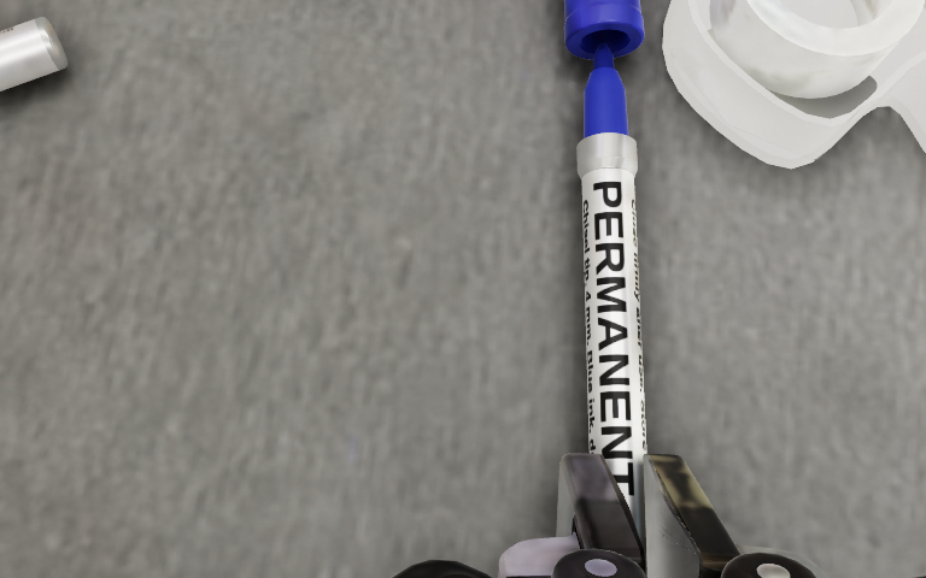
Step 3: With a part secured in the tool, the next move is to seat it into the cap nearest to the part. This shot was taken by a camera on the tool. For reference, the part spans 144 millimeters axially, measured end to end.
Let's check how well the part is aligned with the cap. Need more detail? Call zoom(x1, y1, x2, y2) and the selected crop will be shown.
zoom(470, 0, 680, 210)
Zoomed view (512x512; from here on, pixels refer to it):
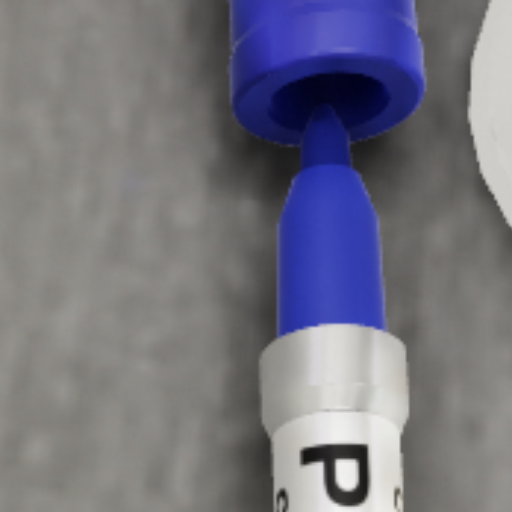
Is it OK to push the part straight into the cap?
No. Tilt the part's rear end 5 degrees further from the camera, pivoting on its leading end. Then guide it straight in.
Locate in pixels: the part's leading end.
(323, 108)
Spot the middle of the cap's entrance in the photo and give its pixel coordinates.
(328, 103)
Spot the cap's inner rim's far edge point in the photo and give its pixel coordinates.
(330, 131)
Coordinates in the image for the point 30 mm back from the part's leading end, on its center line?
(335, 438)
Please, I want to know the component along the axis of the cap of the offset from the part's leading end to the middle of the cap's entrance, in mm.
0 mm
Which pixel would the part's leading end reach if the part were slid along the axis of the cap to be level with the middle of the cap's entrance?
(323, 103)
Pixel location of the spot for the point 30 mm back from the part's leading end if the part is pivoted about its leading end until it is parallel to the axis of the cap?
(348, 449)
